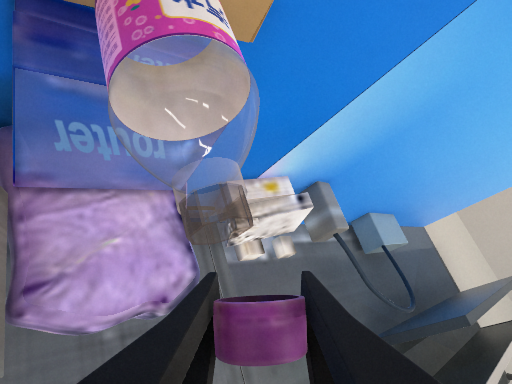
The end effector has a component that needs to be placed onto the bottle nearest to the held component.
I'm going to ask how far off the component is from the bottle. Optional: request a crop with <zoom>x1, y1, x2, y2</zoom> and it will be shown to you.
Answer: <zoom>180, 174, 390, 384</zoom>
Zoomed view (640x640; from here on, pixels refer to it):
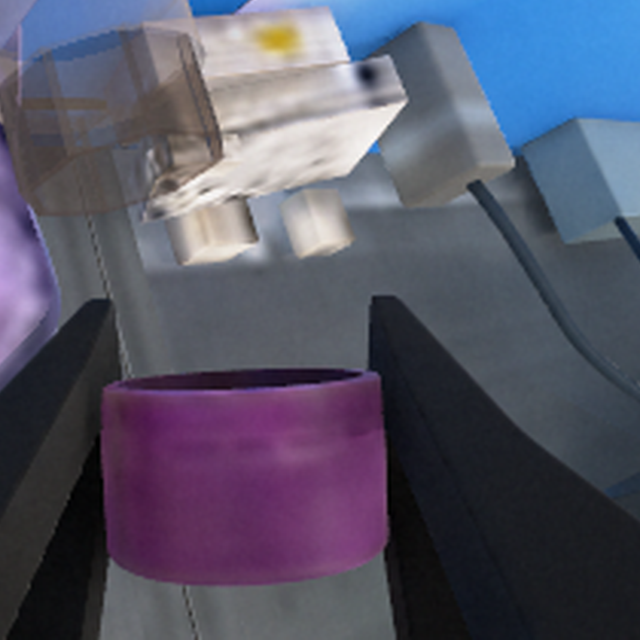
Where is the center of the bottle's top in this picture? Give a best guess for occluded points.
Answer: [126, 175]
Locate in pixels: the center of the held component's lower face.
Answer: [240, 378]
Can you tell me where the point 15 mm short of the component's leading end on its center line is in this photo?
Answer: [247, 529]
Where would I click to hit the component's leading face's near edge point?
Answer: [240, 391]
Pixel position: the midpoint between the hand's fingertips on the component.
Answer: [243, 338]
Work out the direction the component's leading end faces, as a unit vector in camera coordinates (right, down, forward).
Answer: [-0.04, -0.97, 0.24]
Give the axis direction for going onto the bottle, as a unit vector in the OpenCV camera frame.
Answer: [-0.30, -0.86, 0.40]
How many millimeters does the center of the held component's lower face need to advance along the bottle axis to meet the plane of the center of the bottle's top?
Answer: 25 mm
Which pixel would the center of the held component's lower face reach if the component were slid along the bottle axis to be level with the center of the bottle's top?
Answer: [177, 168]
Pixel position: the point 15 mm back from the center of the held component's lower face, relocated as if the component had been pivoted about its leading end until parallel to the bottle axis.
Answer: [285, 525]
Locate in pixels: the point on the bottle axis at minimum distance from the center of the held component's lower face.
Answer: [187, 392]
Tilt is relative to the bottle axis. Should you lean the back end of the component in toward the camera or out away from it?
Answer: toward
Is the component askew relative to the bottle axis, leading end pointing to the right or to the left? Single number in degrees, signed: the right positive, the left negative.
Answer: 14.8
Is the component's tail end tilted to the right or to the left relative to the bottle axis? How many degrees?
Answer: Left, 14.8°
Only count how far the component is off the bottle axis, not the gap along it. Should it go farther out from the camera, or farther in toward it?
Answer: Farther in toward the camera, 3 mm.
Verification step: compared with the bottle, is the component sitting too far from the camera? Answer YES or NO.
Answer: YES
